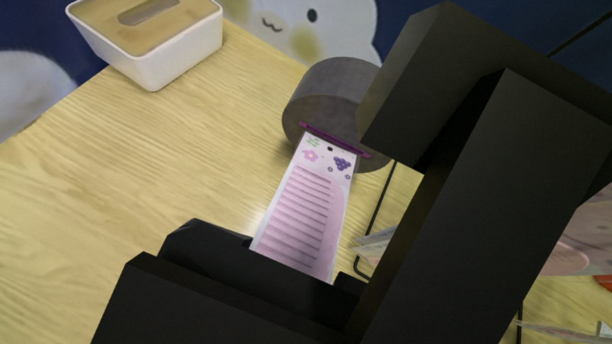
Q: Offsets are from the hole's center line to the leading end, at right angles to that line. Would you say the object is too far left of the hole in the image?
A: Yes
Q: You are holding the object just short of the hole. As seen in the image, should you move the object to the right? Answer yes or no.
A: Yes
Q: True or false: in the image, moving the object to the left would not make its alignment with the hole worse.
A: False
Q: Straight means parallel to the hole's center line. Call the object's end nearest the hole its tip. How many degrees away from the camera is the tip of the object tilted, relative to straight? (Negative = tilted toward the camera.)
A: 19°
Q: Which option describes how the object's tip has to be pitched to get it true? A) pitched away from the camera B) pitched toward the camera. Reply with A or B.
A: B
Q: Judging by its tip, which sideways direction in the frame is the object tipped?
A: Left
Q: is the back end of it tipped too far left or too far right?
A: right
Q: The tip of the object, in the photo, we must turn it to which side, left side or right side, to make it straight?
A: right
